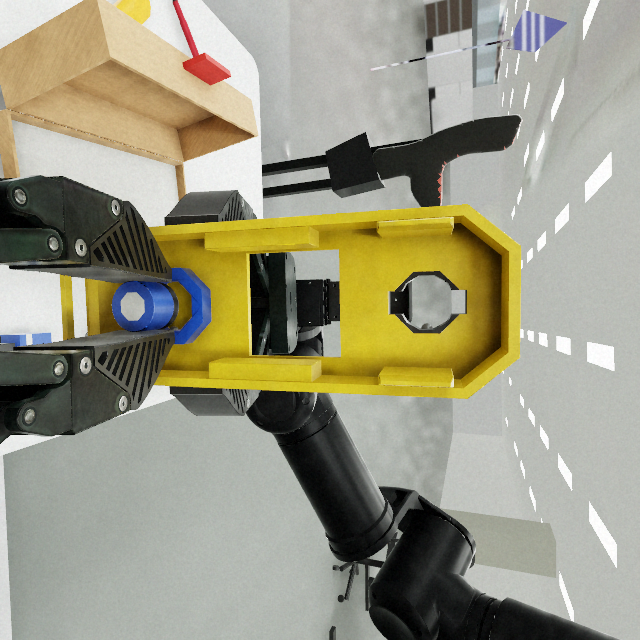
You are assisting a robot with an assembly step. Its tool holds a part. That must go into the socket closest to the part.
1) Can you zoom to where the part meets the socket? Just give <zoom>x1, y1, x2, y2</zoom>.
<zoom>110, 240, 210, 340</zoom>
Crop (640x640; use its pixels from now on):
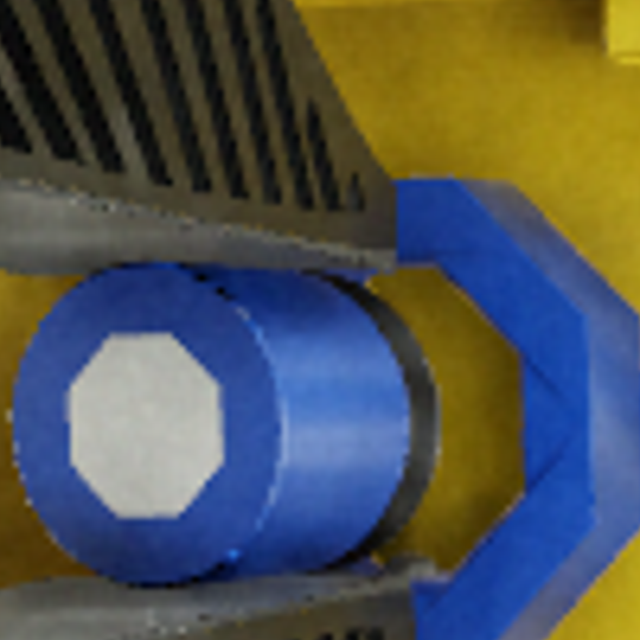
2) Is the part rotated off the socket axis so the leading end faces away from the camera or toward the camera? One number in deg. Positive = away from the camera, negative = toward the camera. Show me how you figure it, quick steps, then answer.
Leading end at (329, 420)
10 mm back along its center line: (239, 423)
If it were straight, that would be at (240, 424)
The difference has a component of 1.6 px away from the camera
At about 12.2 px/mm, that's 1.6 / 12.2 = 0.1 mm
Its back end leans asin(0.1 / 10) = 1° that way, so its leading end points toward the camera
Answer: -1
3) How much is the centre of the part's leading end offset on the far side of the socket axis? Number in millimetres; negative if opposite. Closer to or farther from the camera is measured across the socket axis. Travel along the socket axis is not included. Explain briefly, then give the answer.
Leading end at (329, 420), socket at (374, 423)
Gap along the axis ≈ 0.6 mm
Pushed straight in, it lands at (334, 420)
Its miss has a component of 39.6 px away from the camera
Scale that way ≈ 11.75 px/mm
Offset = 39.6 / 11.75 = 3.4 mm
Answer: 3.4
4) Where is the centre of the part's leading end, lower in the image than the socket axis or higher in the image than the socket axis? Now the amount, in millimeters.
higher, 0.4 mm
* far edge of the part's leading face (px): (209, 426)
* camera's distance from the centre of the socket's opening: 21.1 cm
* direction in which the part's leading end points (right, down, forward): [0.27, -0.05, 0.96]
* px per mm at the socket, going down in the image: 13.6
